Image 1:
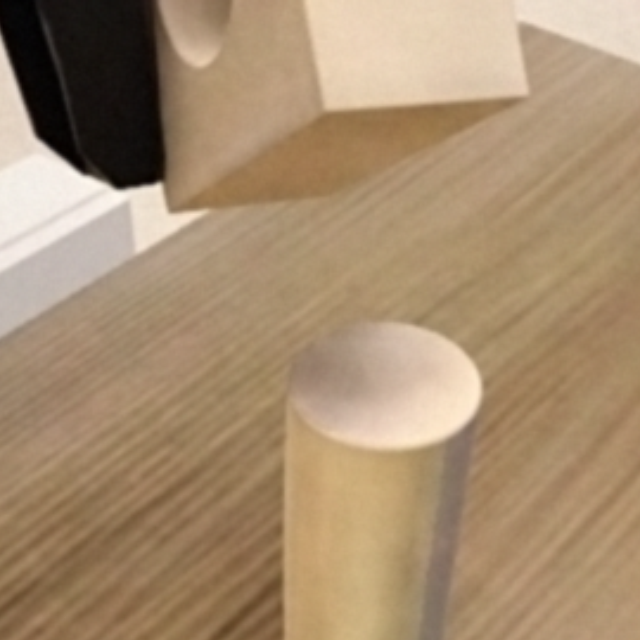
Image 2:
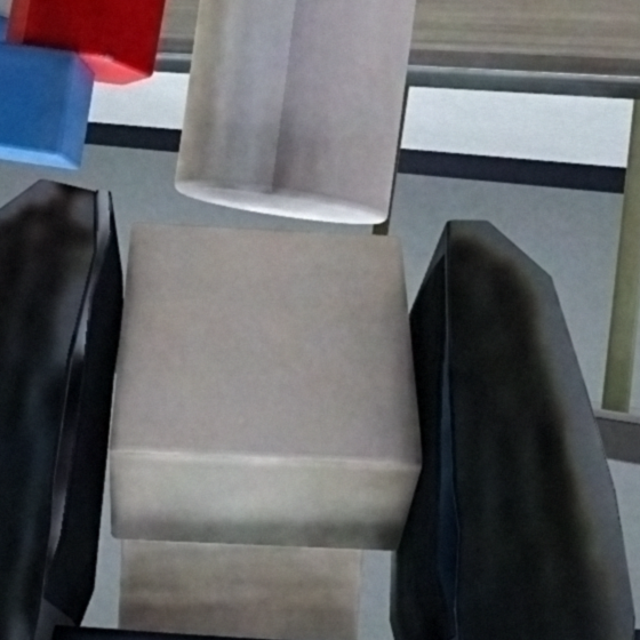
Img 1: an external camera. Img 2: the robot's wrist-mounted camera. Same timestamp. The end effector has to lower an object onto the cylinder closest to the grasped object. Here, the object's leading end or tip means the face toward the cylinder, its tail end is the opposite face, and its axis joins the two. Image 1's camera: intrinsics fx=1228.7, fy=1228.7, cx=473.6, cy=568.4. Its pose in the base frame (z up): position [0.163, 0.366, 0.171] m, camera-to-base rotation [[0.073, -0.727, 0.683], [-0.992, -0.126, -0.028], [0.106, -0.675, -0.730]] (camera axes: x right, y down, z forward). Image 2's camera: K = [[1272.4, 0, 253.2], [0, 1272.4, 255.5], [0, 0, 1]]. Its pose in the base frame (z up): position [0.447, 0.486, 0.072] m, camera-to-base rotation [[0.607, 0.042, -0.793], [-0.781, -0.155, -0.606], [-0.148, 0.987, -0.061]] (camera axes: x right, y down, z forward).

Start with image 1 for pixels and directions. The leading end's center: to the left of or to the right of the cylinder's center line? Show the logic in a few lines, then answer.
Leading end at x=328, y=162, cylinder at x=386, y=378
Gap along the axis ≈ 26.2 mm
Pushed straight on, it lands at x=325, y=315
Its miss has a component of 63.2 px to the left
Scale that way ≈ 6.53 px/mm
Offset = 63.2 / 6.53 = 9.7 mm
So: left
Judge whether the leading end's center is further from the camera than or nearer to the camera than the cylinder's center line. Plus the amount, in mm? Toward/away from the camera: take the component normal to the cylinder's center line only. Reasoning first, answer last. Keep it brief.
Image 1: leading end at x=328, y=162, cylinder at x=386, y=378
Image 2: leading end at x=247, y=403, cylinder at x=279, y=208
Let g be the gap along the axis, d the offset away from image 1's camera, and s the offset to the right in image 1
s ≈ -9.7 mm
In image 1 it looks 29.6 mm out along the axis: 0.78 g + 0.62 d + 0.02 s = 29.6
In image 2 it looks 24.3 mm out along the axis: 0.99 g - 0.09 d + 0.05 s = 24.3
Solving: g = 26.4 mm, d = 14.9 mm
So: further, 14.9 mm
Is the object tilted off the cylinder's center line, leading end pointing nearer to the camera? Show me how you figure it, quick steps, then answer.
If it were straight, the object would be seen about 61° from end-on
It's seen about 99° from end-on
Its tail end leans 99 - 61 = 38° further from the camera, so its leading end points nearer to the camera
So: yes
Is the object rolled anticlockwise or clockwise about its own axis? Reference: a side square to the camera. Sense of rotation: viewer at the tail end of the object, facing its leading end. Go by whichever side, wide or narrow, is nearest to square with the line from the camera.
anticlockwise
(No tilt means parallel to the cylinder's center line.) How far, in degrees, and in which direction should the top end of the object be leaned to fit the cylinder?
14° to the right
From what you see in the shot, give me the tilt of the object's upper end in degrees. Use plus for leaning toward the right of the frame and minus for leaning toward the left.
-14°
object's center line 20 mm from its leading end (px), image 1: x=299, y=15
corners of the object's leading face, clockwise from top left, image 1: x=166, y=214, x=326, y=112, x=531, y=97, x=330, y=196
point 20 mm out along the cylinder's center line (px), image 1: x=393, y=265
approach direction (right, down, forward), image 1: [-0.11, 0.67, 0.73]
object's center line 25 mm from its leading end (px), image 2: x=245, y=586
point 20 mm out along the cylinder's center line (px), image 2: x=258, y=351
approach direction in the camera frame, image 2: [0.15, -0.99, 0.06]
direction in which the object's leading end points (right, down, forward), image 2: [0.01, -0.73, 0.69]
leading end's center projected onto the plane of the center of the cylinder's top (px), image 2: x=279, y=193
